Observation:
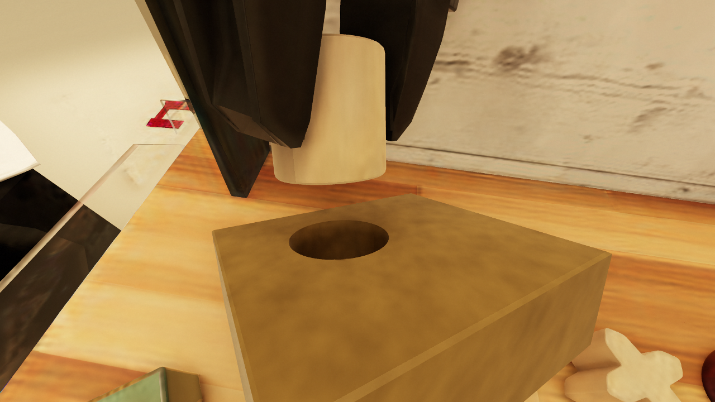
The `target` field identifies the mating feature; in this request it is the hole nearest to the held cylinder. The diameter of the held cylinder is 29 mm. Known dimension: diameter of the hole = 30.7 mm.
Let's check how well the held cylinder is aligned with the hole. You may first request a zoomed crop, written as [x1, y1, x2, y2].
[190, 0, 550, 360]
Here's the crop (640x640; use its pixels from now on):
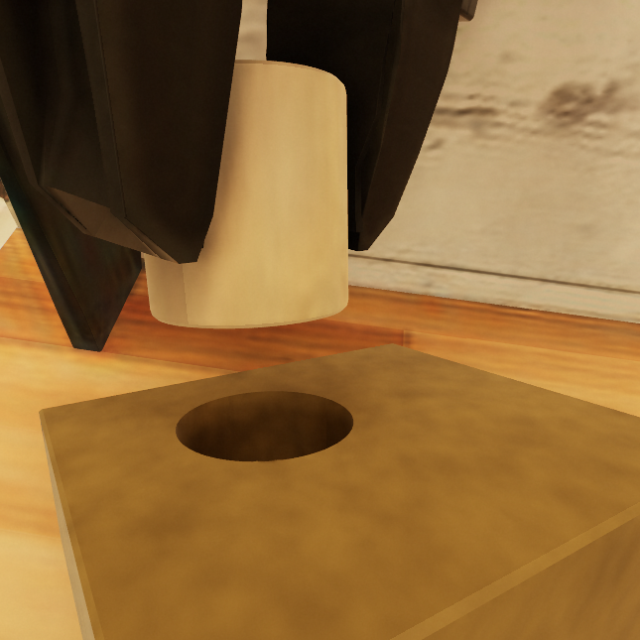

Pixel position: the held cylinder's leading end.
(251, 310)

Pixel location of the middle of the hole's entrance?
(265, 420)

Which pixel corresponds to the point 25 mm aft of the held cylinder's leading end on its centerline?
(240, 129)

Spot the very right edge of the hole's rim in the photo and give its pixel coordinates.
(351, 415)

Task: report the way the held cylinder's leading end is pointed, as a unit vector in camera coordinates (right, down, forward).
[0.04, 0.96, 0.26]

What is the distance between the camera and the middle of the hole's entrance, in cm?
8.9 cm

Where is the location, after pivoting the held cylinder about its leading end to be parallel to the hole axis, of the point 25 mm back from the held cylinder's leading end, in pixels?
(242, 129)

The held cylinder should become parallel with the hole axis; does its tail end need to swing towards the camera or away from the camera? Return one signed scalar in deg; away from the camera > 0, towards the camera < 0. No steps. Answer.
0

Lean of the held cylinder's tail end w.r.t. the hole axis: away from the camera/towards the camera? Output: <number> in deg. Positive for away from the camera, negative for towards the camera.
0

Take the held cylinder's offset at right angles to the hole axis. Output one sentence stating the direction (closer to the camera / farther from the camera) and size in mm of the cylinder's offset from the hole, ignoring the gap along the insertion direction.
The cylinder is 7 mm closer to the camera.

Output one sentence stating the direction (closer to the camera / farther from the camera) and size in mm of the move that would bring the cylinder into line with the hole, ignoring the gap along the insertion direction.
Move it 7 mm farther from the camera.
